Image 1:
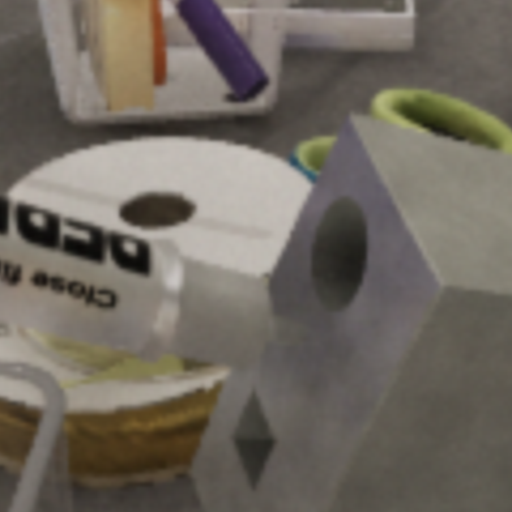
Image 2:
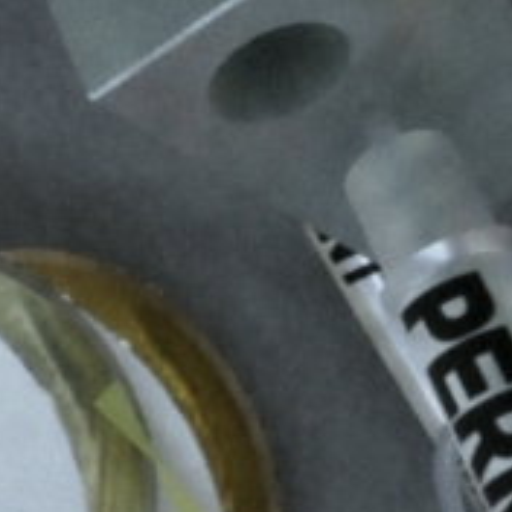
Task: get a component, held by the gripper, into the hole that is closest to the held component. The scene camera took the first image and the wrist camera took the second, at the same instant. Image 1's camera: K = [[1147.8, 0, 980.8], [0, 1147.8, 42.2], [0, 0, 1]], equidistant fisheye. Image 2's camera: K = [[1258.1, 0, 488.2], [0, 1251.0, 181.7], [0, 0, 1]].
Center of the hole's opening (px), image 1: (338, 254)
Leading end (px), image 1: (305, 335)
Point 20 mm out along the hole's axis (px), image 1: (193, 227)
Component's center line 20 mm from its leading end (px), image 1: (163, 302)
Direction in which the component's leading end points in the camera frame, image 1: [0.43, 0.33, 0.84]
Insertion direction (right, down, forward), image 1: [0.48, 0.26, 0.84]
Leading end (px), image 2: (367, 105)
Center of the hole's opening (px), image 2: (281, 74)
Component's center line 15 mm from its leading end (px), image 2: (426, 222)
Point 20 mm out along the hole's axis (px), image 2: (369, 247)
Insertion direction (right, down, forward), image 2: [-0.45, -0.79, 0.42]
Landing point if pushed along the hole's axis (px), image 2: (359, 90)
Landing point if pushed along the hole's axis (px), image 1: (318, 336)

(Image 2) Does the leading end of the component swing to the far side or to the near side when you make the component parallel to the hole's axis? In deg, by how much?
5° to the near side

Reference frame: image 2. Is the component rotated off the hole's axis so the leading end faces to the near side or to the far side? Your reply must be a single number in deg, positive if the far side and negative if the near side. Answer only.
5

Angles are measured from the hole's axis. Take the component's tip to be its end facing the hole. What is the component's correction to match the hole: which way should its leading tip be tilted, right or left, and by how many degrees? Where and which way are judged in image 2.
Left, 2 degrees

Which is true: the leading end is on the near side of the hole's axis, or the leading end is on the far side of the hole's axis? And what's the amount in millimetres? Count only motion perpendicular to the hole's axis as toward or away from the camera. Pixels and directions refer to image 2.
9 mm to the far side

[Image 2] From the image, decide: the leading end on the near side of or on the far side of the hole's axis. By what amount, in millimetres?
9 mm to the far side

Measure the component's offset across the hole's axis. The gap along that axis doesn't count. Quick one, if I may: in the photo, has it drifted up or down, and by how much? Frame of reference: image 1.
Down, 10 mm

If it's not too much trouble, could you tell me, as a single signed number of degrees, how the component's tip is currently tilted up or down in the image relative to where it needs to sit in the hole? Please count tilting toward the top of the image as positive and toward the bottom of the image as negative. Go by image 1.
-4°

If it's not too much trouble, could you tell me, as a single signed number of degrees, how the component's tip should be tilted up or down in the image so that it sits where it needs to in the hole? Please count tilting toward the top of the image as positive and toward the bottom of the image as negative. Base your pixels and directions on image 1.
+4°
